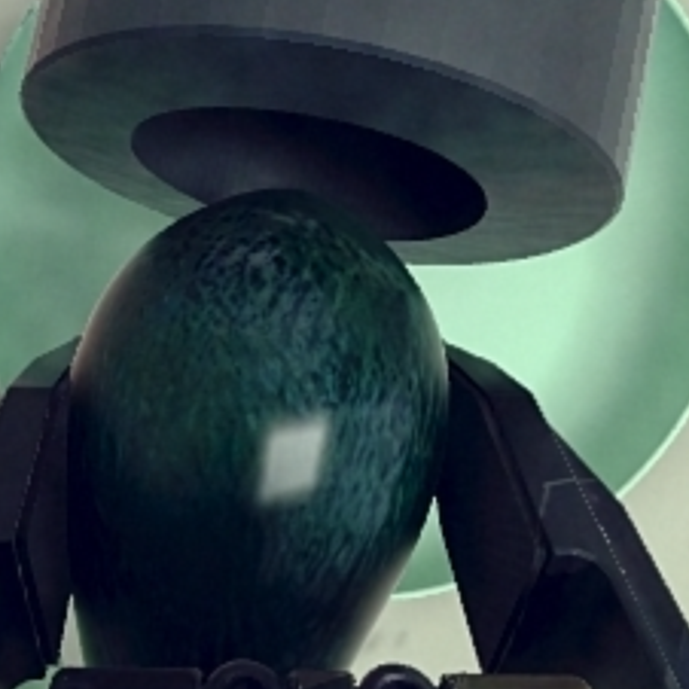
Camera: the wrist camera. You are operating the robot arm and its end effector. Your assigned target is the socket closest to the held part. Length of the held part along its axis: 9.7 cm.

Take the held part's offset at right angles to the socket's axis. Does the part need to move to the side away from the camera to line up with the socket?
Yes
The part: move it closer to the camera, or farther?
Farther
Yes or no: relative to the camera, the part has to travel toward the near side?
No
